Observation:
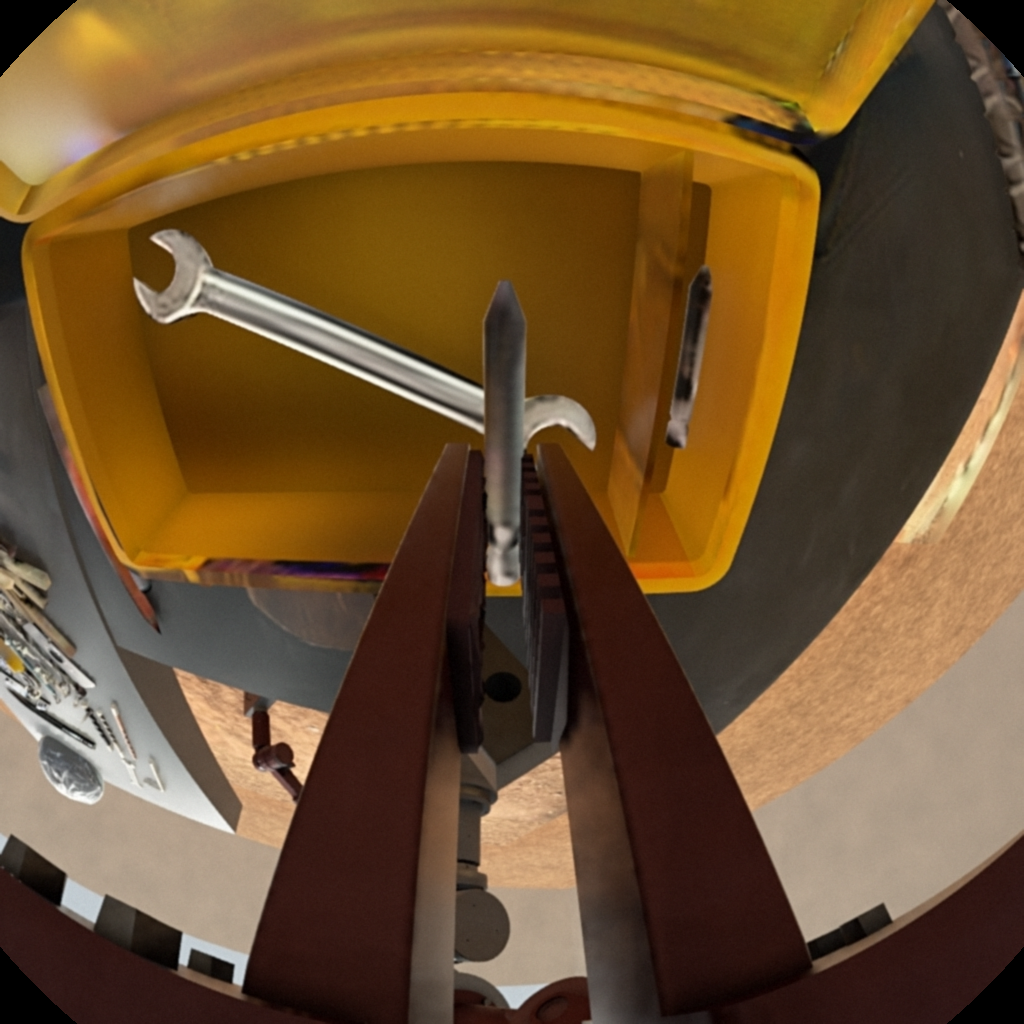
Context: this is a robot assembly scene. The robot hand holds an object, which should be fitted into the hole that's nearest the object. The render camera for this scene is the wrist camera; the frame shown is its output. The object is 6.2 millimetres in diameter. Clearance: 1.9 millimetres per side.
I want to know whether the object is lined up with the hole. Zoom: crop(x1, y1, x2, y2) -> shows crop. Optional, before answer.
crop(250, 380, 630, 760)
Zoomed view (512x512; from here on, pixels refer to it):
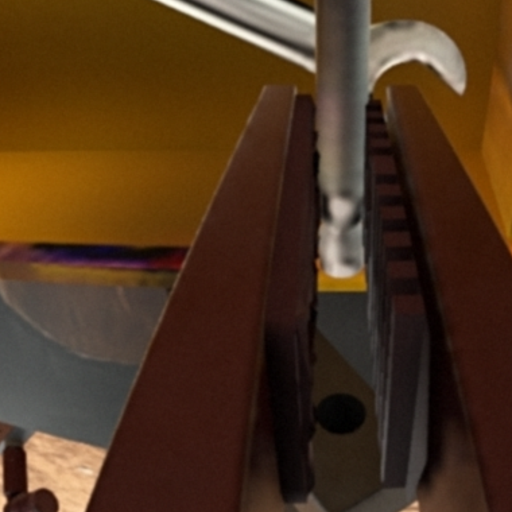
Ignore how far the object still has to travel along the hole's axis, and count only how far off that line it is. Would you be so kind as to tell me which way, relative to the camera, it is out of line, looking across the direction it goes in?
Toward the camera
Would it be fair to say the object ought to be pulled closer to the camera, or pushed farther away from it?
pushed
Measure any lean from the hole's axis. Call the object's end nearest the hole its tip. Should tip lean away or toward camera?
away
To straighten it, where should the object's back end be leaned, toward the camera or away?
It should be leaned toward the camera.
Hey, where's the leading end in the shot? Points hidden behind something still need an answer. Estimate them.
(341, 265)
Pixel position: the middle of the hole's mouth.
(340, 413)
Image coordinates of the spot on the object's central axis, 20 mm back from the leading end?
(342, 139)
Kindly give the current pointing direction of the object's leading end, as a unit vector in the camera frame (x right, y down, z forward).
[-0.01, 0.85, 0.52]
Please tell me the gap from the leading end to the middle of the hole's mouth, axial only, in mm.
45
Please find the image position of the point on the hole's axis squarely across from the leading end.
(341, 242)
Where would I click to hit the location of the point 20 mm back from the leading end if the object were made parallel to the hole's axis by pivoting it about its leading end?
(342, 144)
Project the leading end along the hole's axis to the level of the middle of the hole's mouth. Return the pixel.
(341, 433)
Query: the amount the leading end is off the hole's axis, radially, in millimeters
5
